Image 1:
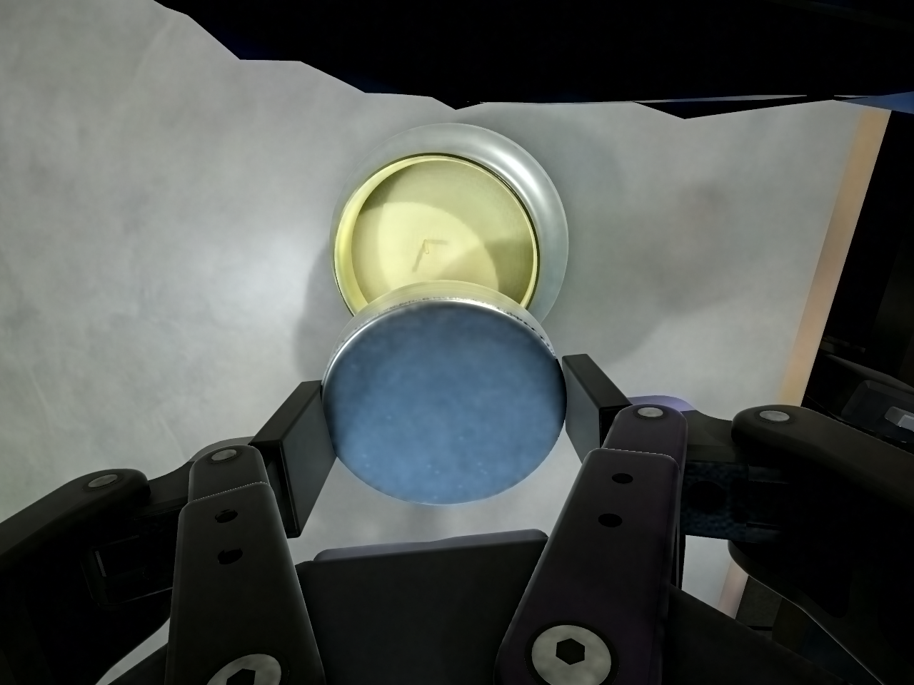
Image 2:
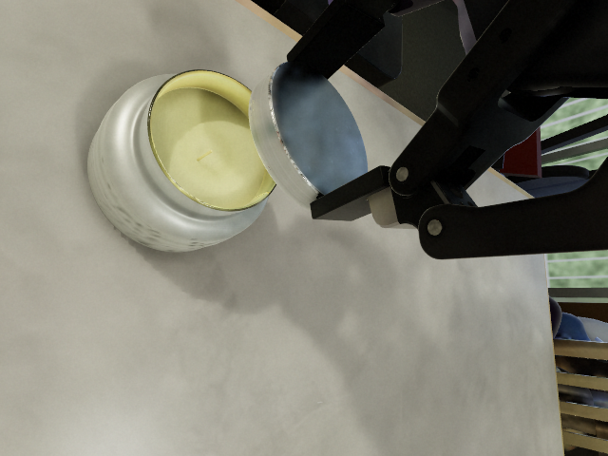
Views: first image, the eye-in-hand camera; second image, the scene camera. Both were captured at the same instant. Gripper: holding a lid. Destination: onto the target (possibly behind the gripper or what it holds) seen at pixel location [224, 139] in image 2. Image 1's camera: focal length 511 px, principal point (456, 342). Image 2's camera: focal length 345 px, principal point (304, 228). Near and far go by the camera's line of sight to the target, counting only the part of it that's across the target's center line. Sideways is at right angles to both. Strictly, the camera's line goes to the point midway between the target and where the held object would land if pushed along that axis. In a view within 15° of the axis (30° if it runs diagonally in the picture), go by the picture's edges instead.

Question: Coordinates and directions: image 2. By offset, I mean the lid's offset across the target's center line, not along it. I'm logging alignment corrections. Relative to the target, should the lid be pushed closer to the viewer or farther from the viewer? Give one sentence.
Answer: It should be pushed closer to the viewer.

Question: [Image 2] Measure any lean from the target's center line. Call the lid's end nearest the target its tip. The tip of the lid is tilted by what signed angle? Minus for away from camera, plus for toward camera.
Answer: +13°

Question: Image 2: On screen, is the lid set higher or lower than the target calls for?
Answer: lower
